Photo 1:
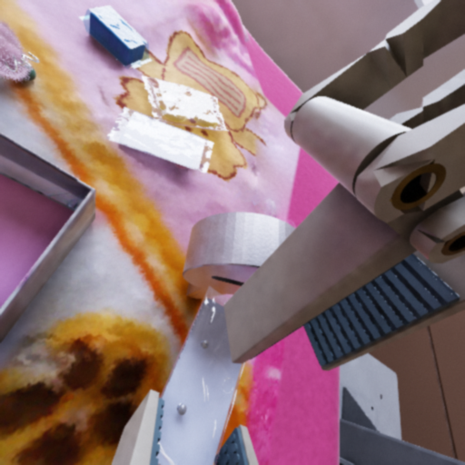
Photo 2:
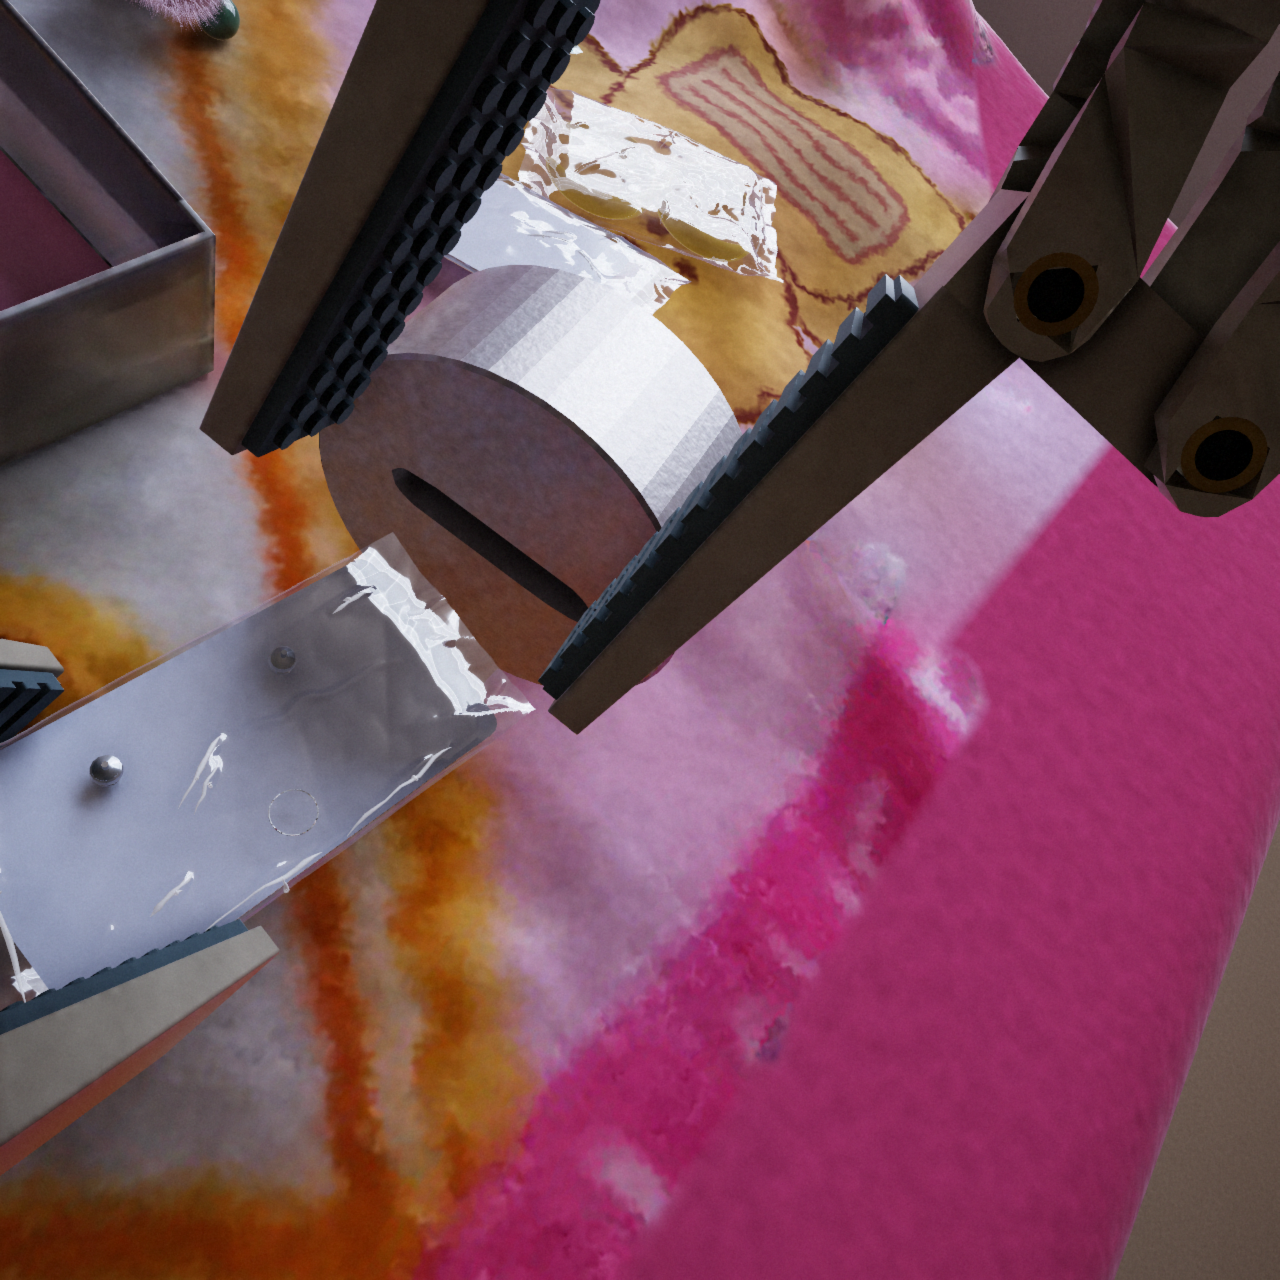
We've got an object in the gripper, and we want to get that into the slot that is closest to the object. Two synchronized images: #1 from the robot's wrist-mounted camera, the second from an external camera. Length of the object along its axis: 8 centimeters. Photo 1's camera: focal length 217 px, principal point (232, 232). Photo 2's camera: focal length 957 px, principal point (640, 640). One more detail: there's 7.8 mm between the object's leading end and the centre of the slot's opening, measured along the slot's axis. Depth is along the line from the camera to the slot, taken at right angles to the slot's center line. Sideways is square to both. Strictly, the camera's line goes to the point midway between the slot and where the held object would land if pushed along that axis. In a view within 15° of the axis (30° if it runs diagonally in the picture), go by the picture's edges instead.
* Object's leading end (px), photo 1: (234, 300)
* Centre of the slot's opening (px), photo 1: (241, 284)
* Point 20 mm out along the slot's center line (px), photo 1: (238, 321)
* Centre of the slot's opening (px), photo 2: (492, 547)
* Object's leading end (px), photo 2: (463, 620)
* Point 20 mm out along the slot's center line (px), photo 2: (419, 631)
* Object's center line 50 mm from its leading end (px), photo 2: (178, 795)
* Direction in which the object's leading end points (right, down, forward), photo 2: [0.67, -0.49, 0.56]
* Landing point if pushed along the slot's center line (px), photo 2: (489, 589)
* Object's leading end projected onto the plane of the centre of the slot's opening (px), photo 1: (235, 287)
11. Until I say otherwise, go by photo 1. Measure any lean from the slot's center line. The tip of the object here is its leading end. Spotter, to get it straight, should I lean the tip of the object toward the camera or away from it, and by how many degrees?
Toward the camera, 8.2°
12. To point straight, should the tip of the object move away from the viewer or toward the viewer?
toward
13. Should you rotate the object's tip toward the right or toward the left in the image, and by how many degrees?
Toward the left, 14.8°
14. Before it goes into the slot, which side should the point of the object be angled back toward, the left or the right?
It should be angled back toward the left.
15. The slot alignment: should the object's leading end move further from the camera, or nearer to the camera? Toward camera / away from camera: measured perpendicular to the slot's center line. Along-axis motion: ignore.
Nearer
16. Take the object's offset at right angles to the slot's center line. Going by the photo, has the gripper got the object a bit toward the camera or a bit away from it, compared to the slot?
A bit away from the camera, 10.6 mm.
